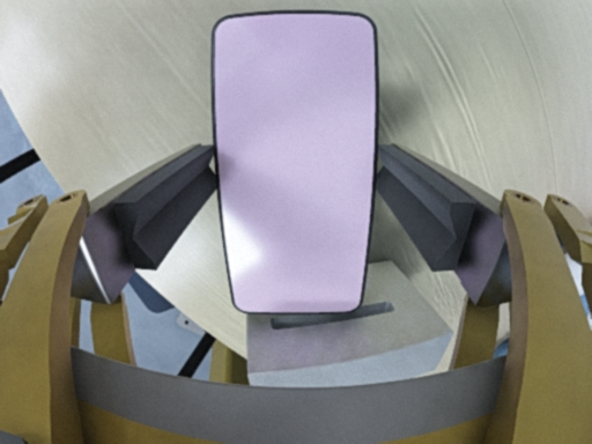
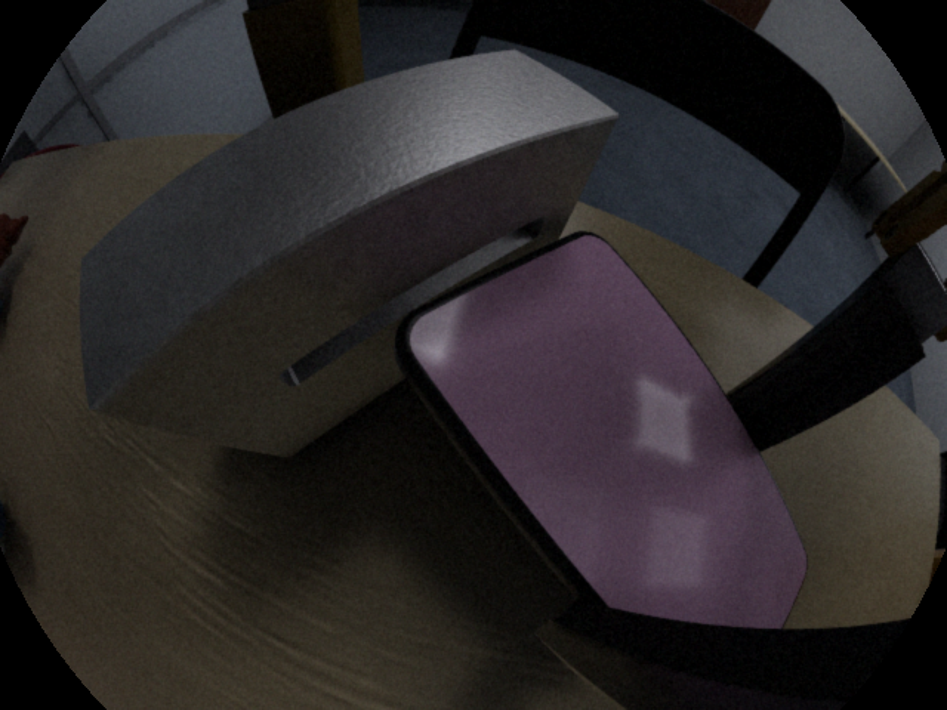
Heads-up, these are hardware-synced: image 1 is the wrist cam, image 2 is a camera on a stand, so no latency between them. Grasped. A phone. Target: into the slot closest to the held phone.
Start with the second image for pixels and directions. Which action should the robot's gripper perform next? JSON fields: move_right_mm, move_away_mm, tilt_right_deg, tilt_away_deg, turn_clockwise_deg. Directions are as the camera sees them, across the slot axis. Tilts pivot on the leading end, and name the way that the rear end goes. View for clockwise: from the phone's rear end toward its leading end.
{"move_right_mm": -18.6, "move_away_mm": -12.3, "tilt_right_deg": 1, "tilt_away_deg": -1, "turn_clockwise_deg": -9}
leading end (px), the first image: (297, 311)
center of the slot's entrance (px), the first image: (335, 316)
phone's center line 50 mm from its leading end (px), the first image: (296, 232)
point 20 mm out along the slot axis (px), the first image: (338, 289)
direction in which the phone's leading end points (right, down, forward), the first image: [0.01, 0.94, 0.35]
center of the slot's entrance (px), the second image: (424, 291)
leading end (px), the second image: (505, 268)
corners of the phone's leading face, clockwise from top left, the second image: (395, 316), (585, 225), (574, 241), (393, 333)
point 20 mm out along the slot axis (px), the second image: (477, 358)
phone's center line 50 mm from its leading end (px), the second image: (628, 423)
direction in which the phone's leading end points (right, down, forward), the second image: [-0.60, -0.78, 0.19]
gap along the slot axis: 0.004 m
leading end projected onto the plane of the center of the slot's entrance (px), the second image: (495, 258)
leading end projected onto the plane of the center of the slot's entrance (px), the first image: (297, 316)
